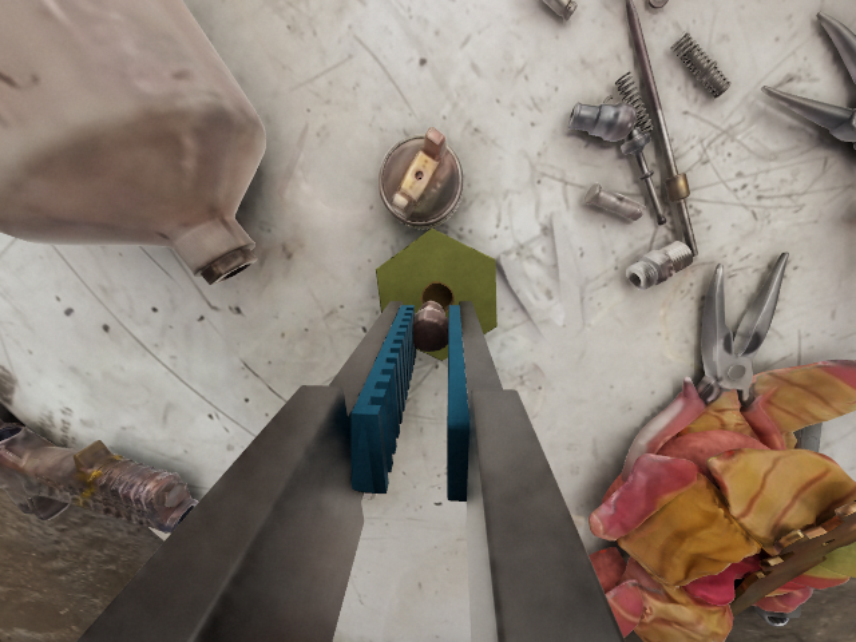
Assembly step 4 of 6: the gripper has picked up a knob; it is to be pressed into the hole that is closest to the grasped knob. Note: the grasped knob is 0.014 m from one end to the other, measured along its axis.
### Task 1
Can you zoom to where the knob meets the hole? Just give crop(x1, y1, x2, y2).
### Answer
crop(370, 250, 510, 390)
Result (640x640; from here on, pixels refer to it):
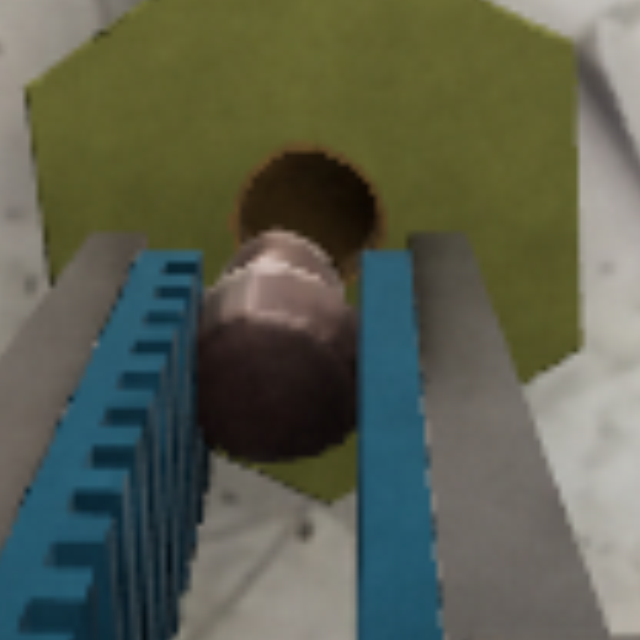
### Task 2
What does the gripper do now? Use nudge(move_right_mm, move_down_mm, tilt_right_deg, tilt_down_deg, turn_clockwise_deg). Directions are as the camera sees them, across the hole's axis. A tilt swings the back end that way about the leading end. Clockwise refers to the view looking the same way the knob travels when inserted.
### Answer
nudge(1.4, 1.8, 1, -18, 0)
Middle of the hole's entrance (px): (307, 221)
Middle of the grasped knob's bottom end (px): (281, 275)
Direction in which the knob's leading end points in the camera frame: [0.06, -0.54, 0.84]
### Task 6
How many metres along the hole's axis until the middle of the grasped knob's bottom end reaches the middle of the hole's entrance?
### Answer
Can't tell exactly when looking along the axis: probably 0.0240 to 0.0380 m. A look from the side would settle it.
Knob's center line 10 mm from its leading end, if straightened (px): (276, 311)
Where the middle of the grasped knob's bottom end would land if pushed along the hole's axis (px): (291, 202)
